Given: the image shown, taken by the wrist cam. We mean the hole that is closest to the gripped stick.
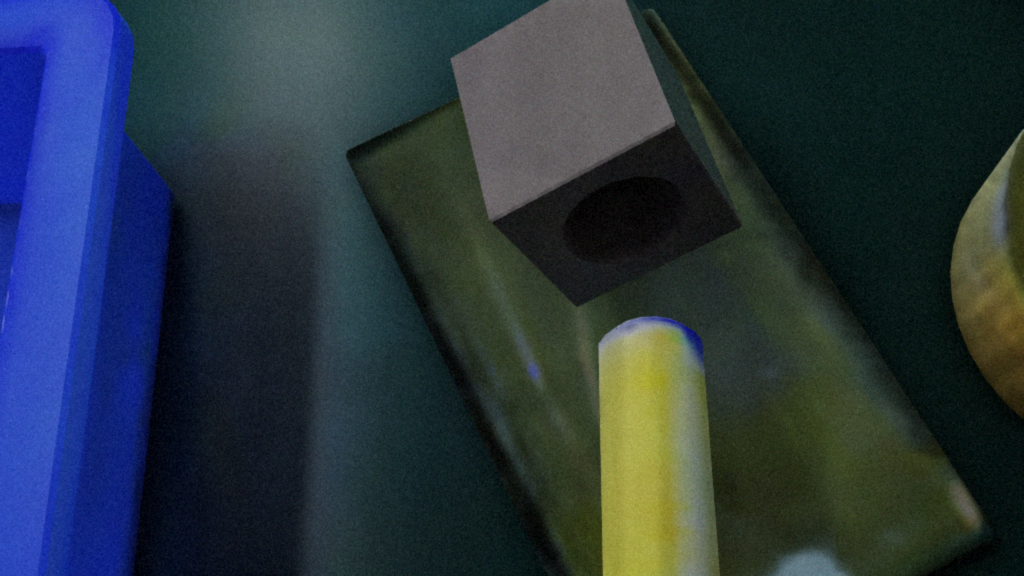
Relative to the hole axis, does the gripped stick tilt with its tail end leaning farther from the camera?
Yes

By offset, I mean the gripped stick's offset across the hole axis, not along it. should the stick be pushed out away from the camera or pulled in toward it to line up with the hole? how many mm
pulled in toward the camera, 14.0 mm

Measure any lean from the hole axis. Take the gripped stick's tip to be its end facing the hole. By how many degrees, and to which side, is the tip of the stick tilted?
13.8° to the right

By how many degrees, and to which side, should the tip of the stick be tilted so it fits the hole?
13.8° to the left

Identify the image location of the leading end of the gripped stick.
(649, 333)

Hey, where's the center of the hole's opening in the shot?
(626, 222)

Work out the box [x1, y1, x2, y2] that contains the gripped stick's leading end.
[606, 312, 693, 353]

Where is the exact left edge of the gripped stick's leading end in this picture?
(606, 338)

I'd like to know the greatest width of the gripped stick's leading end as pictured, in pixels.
87

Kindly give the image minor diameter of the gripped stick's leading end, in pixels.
41

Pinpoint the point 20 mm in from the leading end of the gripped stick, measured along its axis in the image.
(653, 424)

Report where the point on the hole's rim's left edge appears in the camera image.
(563, 243)

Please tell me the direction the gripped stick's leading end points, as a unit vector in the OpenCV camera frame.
[0.02, -0.86, 0.51]

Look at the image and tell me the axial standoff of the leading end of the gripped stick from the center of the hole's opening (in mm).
18.5

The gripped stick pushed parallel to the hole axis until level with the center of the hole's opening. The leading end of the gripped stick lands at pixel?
(626, 264)

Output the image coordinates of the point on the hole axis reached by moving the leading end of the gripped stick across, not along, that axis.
(650, 293)
